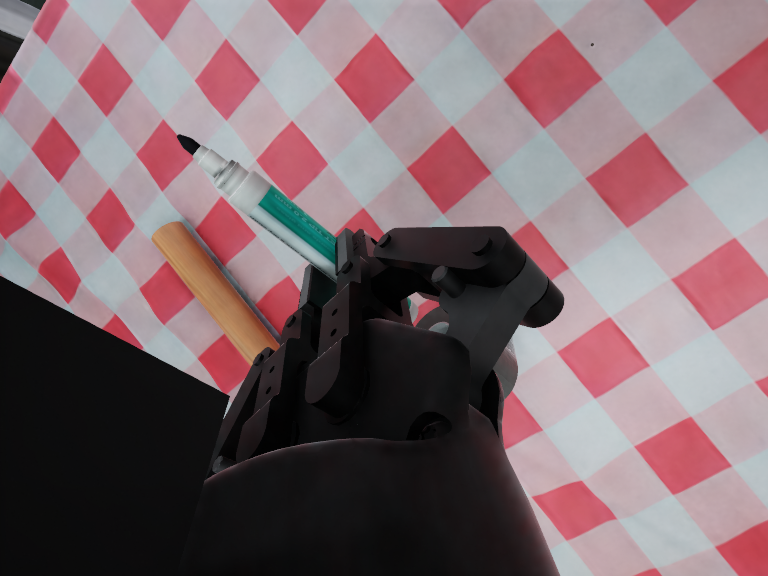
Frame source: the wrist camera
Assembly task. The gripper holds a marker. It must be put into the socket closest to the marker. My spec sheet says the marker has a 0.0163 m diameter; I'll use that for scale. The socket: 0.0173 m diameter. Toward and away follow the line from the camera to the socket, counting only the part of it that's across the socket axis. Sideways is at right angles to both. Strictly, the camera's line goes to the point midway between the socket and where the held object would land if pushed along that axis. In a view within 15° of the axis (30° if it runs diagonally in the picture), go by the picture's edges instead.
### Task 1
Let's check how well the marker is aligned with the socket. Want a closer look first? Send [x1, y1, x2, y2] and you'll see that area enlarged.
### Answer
[370, 270, 470, 370]
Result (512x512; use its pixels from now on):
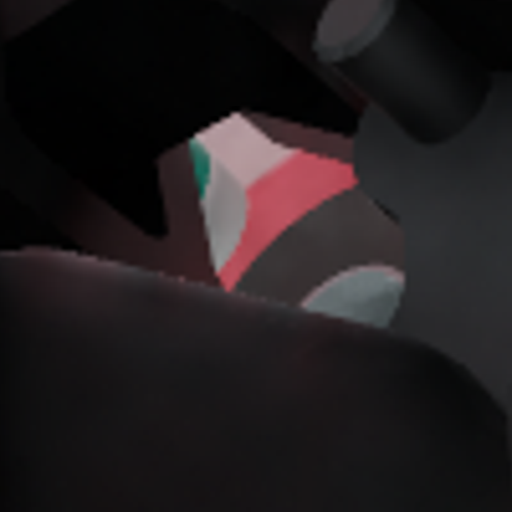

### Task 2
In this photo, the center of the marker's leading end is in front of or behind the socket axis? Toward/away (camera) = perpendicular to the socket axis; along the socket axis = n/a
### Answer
behind

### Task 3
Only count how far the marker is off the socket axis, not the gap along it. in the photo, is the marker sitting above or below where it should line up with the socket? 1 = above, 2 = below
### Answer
2

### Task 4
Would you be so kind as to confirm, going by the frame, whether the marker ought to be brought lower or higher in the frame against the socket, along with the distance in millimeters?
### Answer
Higher, 2 mm

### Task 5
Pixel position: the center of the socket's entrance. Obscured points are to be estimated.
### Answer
[343, 344]

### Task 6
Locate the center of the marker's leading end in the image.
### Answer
[195, 242]

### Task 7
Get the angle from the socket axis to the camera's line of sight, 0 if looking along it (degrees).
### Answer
50

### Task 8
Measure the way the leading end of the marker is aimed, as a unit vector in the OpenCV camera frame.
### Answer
[0.70, 0.56, 0.45]

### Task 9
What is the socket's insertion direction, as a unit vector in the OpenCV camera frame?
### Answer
[0.66, 0.55, 0.50]

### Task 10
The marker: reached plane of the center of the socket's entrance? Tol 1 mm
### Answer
no

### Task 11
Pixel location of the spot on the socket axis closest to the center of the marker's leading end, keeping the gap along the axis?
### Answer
[214, 237]

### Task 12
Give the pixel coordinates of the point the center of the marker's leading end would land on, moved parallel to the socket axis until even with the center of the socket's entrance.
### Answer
[325, 348]

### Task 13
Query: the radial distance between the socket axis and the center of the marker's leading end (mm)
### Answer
2
